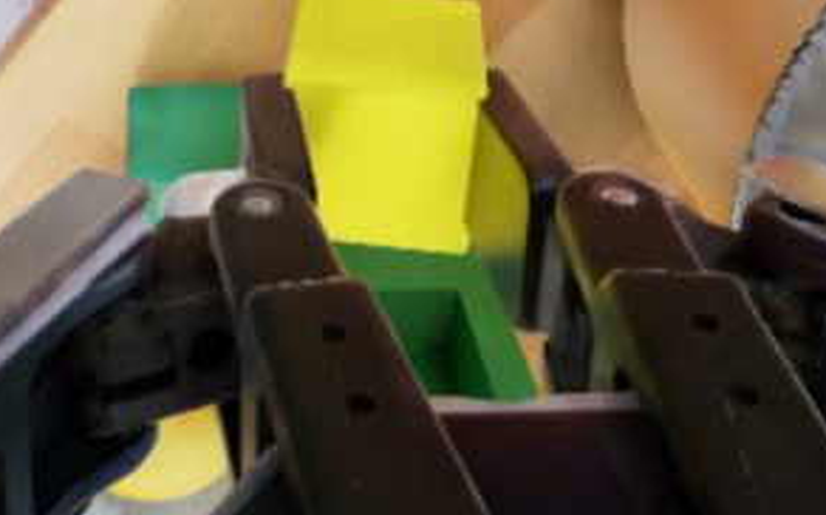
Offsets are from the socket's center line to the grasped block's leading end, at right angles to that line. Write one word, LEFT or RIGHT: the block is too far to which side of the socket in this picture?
LEFT
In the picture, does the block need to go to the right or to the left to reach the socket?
It needs to go to the right.
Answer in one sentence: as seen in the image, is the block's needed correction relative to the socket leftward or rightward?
Its needed correction is rightward.
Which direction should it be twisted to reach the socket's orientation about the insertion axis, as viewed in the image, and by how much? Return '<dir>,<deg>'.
counterclockwise,12.2
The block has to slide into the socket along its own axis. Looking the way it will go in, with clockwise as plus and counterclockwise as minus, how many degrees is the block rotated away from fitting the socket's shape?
+12.2°
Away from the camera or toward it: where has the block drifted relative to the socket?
Toward it
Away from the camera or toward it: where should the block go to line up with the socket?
Away from it
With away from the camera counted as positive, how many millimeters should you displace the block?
6.6 mm
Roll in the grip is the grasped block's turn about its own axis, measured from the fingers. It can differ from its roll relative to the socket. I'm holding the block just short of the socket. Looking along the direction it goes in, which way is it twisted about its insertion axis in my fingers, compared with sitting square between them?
Clockwise
